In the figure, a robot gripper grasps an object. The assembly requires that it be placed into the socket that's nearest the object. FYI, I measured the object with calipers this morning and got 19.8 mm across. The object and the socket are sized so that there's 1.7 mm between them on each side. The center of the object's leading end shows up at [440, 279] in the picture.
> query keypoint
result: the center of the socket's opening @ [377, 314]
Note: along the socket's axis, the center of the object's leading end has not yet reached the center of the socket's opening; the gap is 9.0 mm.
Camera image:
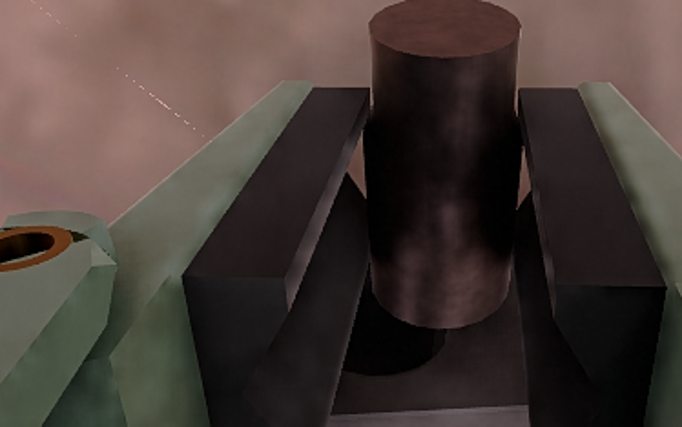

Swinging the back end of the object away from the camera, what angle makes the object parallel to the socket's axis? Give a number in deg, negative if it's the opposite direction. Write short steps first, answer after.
If it were straight, the object would be seen about 45° from end-on
It's seen about 48° from end-on
Its back end leans 48 - 45 = 3° away from the camera, so its leading end points towards the camera
=> -3
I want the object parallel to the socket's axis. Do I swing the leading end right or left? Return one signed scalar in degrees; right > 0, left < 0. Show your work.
Leading end at [440, 279]
30 mm back along its center line: [443, 90]
If it were straight, that would be at [461, 97]
The difference has a component of 17.8 px left
At about 8.51 px/mm, that's 17.8 / 8.51 = 2.1 mm
Its back end leans asin(2.1 / 30) = 4° that way, so its leading end points right
=> -4
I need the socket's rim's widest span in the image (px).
153
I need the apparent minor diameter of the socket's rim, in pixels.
114
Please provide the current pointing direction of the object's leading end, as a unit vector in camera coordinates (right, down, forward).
[0.00, 0.77, 0.64]
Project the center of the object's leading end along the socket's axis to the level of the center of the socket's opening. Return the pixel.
[435, 320]
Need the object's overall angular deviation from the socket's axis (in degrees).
5
